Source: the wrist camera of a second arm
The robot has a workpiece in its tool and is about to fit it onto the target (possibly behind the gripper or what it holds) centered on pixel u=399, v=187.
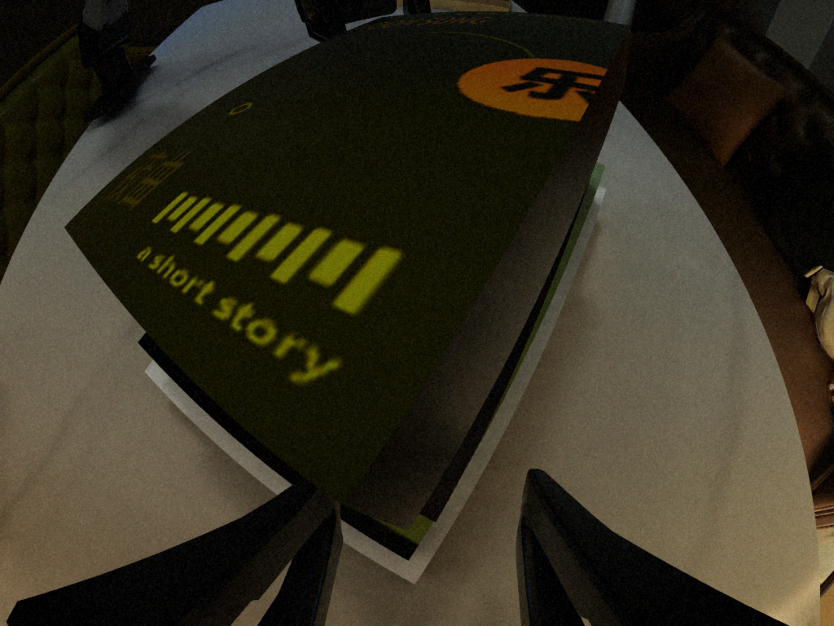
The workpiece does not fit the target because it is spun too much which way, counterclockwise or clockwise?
clockwise
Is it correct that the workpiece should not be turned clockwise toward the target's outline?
Yes
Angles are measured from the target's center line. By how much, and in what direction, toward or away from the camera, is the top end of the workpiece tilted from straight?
9.2° away from the camera
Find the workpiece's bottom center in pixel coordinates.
[392, 137]
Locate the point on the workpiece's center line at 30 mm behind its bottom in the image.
[374, 66]
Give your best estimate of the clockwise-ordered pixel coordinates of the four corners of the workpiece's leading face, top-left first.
[109, 279], [390, 58], [626, 80], [408, 530]
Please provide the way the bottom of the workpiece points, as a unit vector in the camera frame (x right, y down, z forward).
[0.17, 0.59, 0.79]
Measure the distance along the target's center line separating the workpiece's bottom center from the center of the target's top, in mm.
27.2 mm
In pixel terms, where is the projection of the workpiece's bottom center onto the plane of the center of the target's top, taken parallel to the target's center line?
[394, 187]
